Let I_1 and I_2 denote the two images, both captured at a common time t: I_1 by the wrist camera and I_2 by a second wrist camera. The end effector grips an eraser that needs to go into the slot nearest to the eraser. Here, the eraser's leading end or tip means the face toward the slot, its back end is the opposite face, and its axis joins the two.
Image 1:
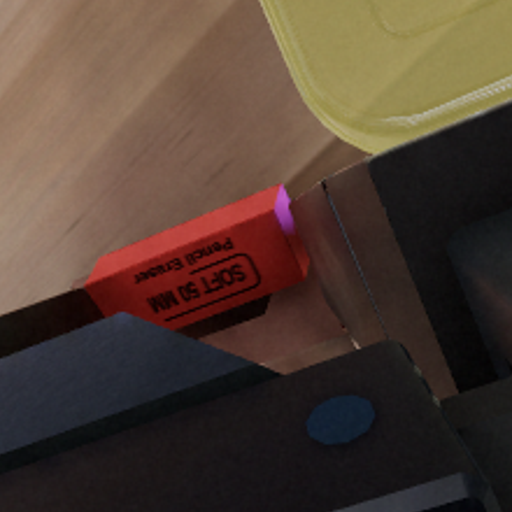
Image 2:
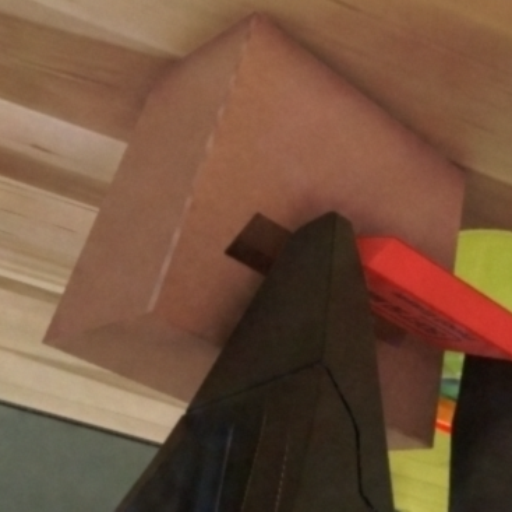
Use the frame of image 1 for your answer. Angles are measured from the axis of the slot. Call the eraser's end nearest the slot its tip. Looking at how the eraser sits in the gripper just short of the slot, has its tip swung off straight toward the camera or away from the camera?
Its tip has swung 13° away from the camera.

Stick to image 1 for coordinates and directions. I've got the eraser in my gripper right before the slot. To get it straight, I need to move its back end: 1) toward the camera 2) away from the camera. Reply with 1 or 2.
2

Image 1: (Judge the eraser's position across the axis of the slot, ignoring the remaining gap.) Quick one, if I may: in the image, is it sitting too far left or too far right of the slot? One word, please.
right

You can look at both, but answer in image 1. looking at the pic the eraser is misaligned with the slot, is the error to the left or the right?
to the right

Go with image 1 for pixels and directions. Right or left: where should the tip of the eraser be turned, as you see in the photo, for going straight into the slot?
left

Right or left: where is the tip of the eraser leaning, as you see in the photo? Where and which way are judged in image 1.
right
